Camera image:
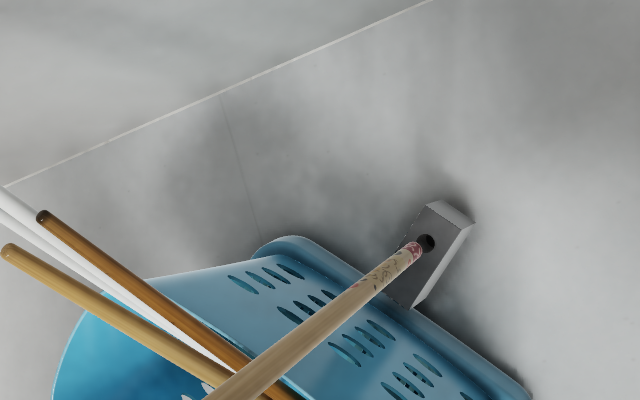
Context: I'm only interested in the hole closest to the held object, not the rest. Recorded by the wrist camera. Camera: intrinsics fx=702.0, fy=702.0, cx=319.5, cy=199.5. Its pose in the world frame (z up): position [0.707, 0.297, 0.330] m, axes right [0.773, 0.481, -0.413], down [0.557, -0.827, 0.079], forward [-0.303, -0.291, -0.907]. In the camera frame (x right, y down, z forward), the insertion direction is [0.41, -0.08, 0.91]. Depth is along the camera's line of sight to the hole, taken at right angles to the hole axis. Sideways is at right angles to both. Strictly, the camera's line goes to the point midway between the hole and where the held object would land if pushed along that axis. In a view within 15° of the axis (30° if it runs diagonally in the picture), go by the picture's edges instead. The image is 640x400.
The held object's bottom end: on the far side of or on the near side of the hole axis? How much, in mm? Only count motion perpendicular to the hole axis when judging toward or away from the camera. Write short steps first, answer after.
Leading end at (414, 249), hole at (425, 243)
Gap along the axis ≈ 22.9 mm
Pushed straight in, it lands at (429, 242)
Its miss has a component of 4.0 px to the near side
Scale that way ≈ 2.16 px/mm
Offset = 4.0 / 2.16 = 1.9 mm
Answer: 1.9 mm to the near side
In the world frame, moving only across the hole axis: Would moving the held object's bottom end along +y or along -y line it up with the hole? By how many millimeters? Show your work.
Move toward the bottom of the picture ≈ -0.4 mm, along [0.87, -0.49, 0.00]
Move to the far side ≈ 1.9 mm, along [-0.49, -0.87, 0.00]
y: -0.4 × -0.49 + 1.9 × -0.87 = -1.5 mm
Answer: 1.5 mm -y
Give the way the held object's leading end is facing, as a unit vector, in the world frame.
[-0.06, 0.03, -1.00]
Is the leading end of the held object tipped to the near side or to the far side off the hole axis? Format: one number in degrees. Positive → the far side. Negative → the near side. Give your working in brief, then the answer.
Leading end at (414, 249)
50 mm back along its center line: (377, 279)
If it were straight, that would be at (372, 270)
The difference has a component of 0.5 px to the near side
At about 2.65 px/mm, that's 0.5 / 2.65 = 0.2 mm
Its back end leans asin(0.2 / 50) = 0° that way
Answer: 0
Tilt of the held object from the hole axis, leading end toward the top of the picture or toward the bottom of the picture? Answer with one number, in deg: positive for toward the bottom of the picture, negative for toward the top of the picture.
-4
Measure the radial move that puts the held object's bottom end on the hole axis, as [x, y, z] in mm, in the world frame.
[-1.2, -1.4, 0.0]
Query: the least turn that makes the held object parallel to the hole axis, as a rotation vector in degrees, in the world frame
[-2, -4, 0]
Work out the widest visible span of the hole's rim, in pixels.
19
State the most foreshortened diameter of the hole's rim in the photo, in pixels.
18
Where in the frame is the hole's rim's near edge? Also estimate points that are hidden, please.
(433, 239)
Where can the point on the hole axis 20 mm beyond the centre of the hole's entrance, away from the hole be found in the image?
(412, 249)
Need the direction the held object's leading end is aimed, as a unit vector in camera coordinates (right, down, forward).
[0.38, -0.14, 0.92]
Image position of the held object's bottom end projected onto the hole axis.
(410, 250)
